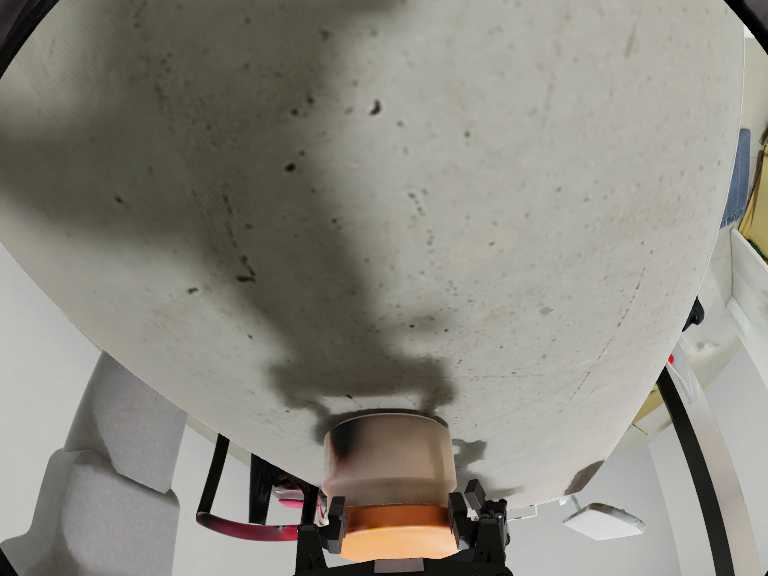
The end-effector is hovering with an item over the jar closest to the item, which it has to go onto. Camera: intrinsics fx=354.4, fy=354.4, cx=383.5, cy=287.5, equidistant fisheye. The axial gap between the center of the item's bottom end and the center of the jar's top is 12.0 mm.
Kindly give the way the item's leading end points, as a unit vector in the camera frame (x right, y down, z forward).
[-0.02, -0.52, 0.85]
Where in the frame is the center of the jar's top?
[390, 514]
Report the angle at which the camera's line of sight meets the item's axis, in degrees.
71
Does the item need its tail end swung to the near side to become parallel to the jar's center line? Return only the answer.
no
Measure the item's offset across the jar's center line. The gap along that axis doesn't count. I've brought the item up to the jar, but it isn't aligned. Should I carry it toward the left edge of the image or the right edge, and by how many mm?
The left edge, 6 mm
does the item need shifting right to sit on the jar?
no
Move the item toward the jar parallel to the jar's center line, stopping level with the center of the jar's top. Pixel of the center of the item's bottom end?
[398, 513]
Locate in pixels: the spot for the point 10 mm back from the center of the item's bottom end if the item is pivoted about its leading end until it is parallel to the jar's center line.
[400, 545]
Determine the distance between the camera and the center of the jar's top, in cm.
25.0 cm
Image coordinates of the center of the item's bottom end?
[399, 530]
